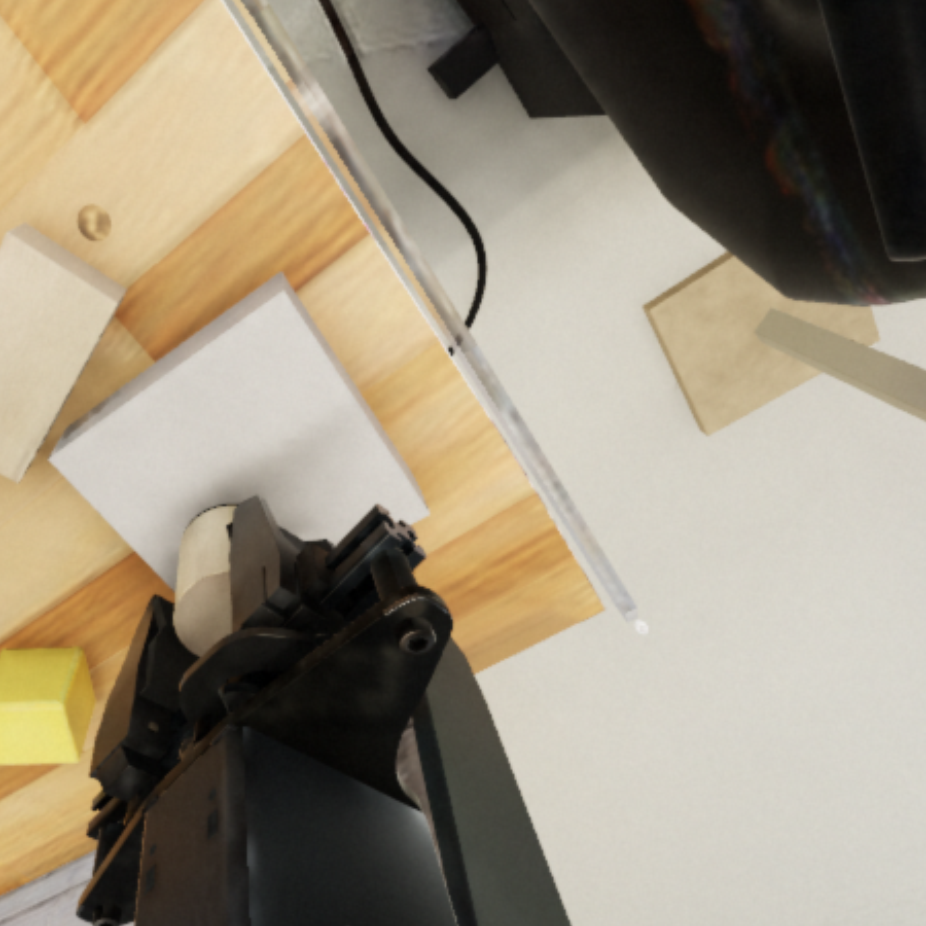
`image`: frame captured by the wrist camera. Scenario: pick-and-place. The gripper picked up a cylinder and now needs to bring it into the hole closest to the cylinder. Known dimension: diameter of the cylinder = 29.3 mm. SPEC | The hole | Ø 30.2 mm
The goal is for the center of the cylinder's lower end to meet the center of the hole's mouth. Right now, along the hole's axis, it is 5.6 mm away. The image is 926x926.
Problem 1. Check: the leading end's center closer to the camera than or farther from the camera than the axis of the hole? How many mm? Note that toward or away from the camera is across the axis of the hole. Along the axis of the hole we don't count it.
closer, 3.1 mm
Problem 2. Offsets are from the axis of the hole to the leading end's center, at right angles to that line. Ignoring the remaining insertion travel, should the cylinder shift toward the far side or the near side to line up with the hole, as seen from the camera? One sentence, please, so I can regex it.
It should shift toward the far side.
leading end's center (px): (232, 551)
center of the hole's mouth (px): (233, 549)
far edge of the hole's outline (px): (231, 591)
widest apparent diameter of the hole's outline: 105 px
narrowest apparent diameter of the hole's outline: 87 px
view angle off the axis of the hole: 34°
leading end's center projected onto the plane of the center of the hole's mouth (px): (233, 540)
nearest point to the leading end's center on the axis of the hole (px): (233, 560)
